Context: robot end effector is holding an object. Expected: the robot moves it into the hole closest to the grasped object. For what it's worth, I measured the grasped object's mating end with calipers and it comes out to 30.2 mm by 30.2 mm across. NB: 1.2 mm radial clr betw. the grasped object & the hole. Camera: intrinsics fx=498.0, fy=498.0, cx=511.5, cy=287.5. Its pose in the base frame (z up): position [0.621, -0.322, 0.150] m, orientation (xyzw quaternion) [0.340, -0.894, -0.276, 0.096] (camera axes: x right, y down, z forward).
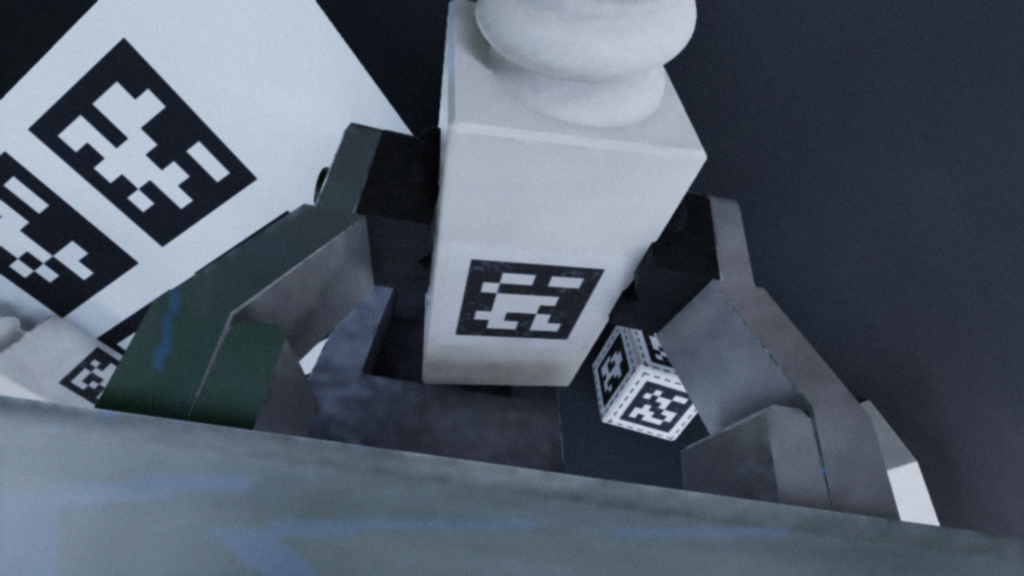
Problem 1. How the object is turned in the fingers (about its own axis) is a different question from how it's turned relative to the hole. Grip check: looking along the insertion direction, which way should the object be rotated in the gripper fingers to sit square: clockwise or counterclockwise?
Clockwise
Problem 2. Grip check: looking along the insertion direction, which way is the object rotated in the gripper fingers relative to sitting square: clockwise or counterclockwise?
Counterclockwise
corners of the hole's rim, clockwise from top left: [394, 283], [520, 305], [519, 398], [360, 373]
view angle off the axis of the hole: 50 degrees
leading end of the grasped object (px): [493, 323]
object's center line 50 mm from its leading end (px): [549, 129]
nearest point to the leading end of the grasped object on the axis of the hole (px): [455, 309]
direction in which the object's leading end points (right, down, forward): [-0.19, 0.60, 0.78]
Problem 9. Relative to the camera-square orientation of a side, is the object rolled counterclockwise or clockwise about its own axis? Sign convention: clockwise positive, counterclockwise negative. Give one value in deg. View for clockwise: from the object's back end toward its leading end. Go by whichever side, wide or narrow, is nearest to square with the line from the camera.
-16
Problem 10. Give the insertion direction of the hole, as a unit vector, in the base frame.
[-0.50, 0.87, 0.00]
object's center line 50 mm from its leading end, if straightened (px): [549, 88]
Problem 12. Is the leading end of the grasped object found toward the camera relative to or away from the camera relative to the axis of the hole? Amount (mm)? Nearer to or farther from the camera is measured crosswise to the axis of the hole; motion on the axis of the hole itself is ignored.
toward, 2 mm
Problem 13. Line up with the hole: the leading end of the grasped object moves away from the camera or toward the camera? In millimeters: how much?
away, 2 mm
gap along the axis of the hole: 7 mm
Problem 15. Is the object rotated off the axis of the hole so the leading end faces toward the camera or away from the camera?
away
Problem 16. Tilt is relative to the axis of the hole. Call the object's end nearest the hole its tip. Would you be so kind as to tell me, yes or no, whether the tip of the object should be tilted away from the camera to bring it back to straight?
No
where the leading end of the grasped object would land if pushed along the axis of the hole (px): [487, 349]
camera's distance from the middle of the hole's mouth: 11.6 cm
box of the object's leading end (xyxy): [421, 266, 569, 388]
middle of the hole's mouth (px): [450, 335]
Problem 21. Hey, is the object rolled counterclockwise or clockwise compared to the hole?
counterclockwise
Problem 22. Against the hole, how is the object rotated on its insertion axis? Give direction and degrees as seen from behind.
Anticlockwise 9°
